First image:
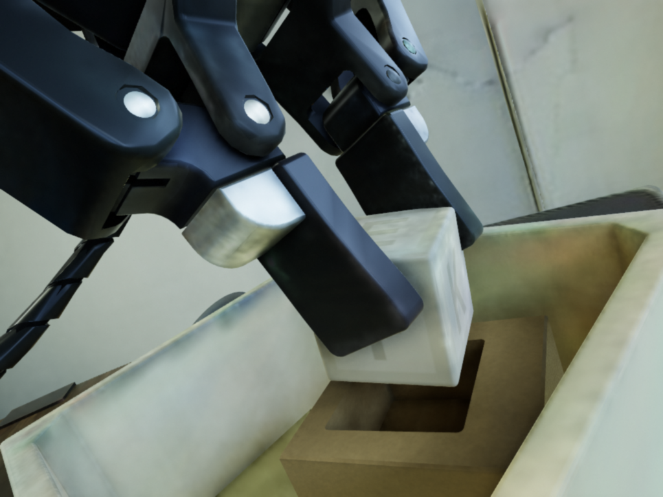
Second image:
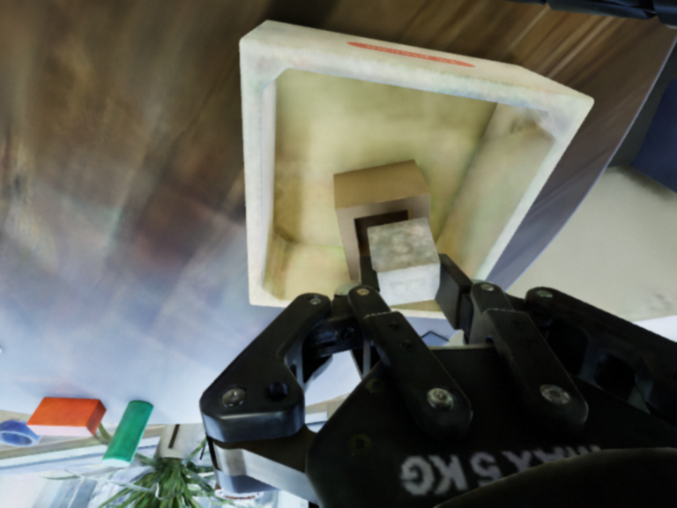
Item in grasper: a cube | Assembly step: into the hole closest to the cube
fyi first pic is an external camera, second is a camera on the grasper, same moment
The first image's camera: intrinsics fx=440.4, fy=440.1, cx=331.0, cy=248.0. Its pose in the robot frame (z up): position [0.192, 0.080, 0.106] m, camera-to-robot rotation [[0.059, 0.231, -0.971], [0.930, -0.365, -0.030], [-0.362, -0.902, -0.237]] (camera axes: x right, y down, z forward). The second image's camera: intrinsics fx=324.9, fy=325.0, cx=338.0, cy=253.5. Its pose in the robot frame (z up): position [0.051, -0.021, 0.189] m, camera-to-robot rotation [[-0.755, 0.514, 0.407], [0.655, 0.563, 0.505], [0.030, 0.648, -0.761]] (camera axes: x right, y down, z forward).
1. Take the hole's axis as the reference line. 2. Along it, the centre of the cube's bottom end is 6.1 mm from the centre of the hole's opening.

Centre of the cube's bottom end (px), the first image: (404, 345)
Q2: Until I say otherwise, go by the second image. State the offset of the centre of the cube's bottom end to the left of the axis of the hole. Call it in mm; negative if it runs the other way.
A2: -6
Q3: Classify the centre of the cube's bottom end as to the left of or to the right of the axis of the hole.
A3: Right
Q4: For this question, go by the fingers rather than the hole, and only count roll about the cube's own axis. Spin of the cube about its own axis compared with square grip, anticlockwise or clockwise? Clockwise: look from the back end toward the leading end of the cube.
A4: Anticlockwise
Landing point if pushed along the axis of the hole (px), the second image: (396, 234)
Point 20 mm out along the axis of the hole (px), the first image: (379, 308)
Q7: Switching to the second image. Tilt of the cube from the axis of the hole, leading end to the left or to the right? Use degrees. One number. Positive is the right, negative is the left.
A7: 2.2
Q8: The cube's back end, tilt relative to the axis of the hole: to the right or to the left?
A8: Left
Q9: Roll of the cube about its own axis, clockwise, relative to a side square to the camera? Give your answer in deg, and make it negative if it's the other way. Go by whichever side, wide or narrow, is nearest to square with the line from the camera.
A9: 3.6
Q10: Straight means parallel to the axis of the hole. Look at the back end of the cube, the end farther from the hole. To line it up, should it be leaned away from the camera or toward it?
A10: Toward it
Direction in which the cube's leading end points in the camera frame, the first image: [0.25, 0.91, 0.32]
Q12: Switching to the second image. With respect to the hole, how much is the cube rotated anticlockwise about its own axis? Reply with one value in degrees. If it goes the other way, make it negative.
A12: 2.3
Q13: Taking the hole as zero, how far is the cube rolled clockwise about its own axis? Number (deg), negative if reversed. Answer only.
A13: -2.3
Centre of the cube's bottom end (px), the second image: (398, 241)
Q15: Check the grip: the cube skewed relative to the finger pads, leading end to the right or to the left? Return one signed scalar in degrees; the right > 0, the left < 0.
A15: 0.3
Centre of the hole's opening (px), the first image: (408, 382)
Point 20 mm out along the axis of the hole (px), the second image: (390, 261)
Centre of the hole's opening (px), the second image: (385, 237)
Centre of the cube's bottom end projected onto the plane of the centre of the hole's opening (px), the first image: (412, 366)
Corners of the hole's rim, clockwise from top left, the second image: (352, 218), (413, 208), (415, 254), (360, 262)
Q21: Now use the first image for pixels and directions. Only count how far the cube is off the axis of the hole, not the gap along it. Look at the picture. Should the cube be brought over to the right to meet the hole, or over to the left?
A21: left
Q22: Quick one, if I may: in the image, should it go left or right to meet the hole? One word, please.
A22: left
